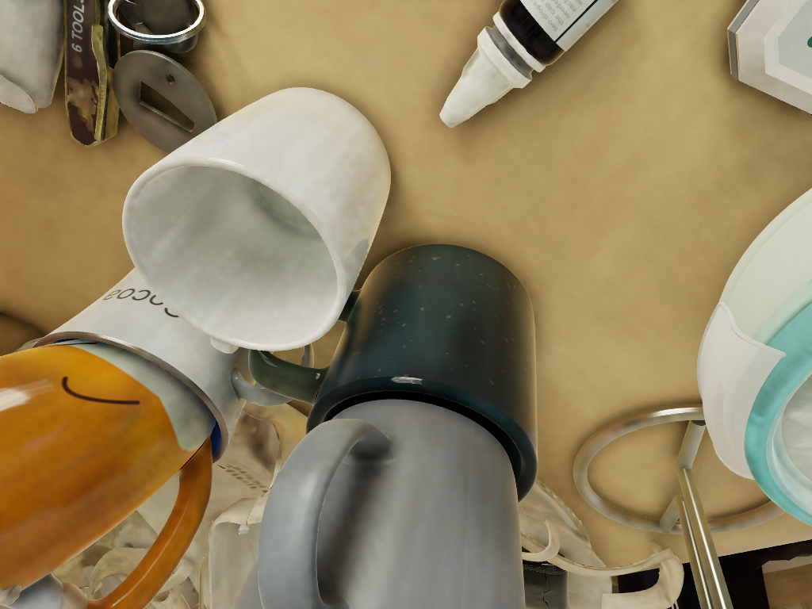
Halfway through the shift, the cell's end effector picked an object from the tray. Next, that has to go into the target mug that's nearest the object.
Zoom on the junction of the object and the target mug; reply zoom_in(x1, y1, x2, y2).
zoom_in(290, 179, 720, 609)
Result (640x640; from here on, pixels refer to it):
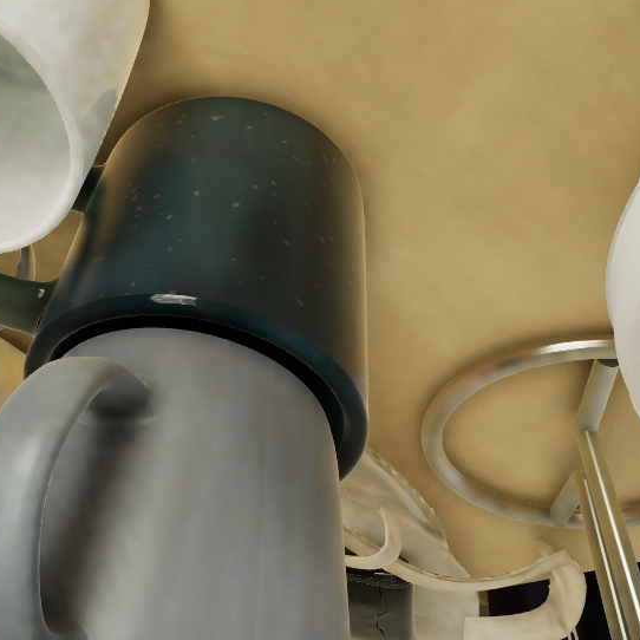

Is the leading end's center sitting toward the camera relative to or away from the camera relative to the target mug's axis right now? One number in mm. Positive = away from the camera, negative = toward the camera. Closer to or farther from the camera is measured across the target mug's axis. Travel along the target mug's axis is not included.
-5.5

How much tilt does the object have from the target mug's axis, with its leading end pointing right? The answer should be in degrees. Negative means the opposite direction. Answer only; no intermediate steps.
0.0

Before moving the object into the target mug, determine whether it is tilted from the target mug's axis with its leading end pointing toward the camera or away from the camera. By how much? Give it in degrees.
0.2 degrees away
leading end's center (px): (185,419)
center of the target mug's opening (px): (187,423)
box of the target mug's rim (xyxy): [37, 316, 348, 505]
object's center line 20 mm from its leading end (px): (170,491)
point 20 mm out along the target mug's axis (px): (173,492)
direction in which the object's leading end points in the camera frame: [0.19, -0.62, 0.76]
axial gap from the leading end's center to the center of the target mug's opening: 2.7 mm
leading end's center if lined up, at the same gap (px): (185,431)
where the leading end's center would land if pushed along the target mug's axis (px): (186,411)
